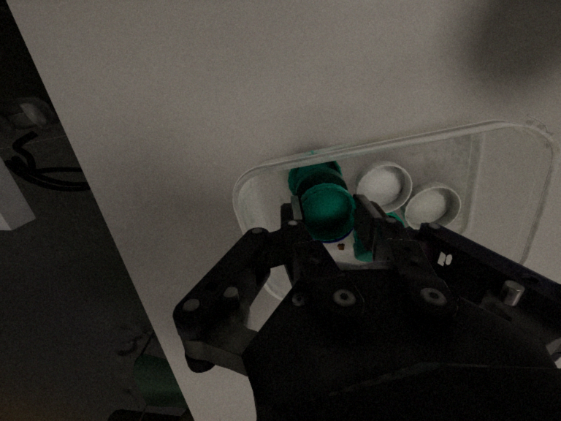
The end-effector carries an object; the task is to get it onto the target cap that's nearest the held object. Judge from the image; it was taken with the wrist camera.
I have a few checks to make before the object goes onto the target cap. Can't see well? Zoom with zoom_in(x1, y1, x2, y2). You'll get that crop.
zoom_in(270, 150, 370, 250)
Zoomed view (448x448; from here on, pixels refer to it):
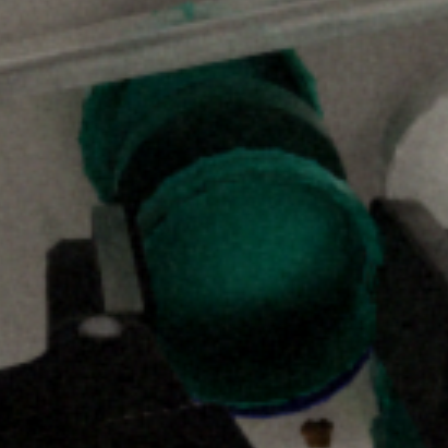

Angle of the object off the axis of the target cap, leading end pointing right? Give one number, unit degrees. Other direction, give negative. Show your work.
Leading end at [243, 261]
10 mm back along its center line: [254, 290]
If it were straight, that would be at [249, 291]
The difference has a component of 5.8 px right
At about 6.71 px/mm, that's 5.8 / 6.71 = 0.9 mm
Its back end leans asin(0.9 / 10) = 5° that way, so its leading end points left
So: -5

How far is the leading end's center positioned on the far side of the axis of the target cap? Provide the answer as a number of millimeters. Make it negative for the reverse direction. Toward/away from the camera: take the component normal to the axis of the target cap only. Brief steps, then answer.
Leading end at [243, 261], target cap at [230, 212]
Gap along the axis ≈ 4.2 mm
Pushed straight on, it lands at [241, 249]
Its miss has a component of 38.5 px away from the camera
Scale that way ≈ 5.52 px/mm
Offset = 38.5 / 5.52 = 7.0 mm
So: 7.0

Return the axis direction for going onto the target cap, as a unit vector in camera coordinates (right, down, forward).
[0.08, -0.47, 0.88]

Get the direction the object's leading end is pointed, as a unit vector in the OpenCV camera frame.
[0.00, -0.45, 0.89]

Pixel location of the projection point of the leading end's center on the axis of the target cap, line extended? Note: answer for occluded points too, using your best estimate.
[232, 223]
